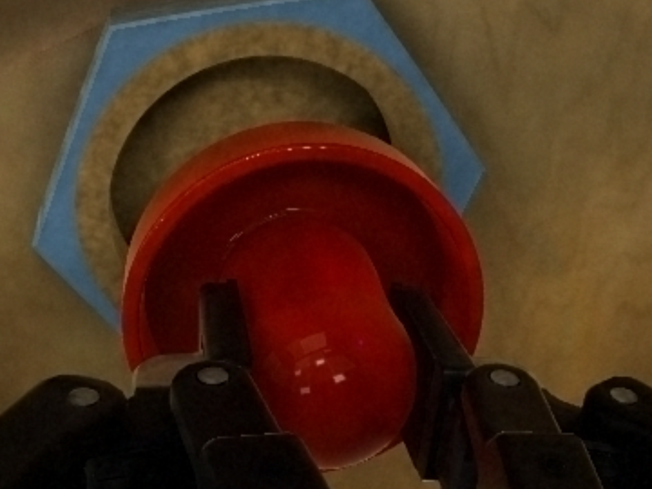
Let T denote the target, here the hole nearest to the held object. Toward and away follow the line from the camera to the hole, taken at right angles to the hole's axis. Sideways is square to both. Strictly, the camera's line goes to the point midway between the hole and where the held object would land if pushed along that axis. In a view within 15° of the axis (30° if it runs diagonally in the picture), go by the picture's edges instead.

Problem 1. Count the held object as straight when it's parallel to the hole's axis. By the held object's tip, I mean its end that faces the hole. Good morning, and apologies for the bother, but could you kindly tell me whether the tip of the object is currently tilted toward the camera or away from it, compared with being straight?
Away
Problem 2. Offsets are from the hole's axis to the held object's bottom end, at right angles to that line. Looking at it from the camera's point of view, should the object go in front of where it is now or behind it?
front
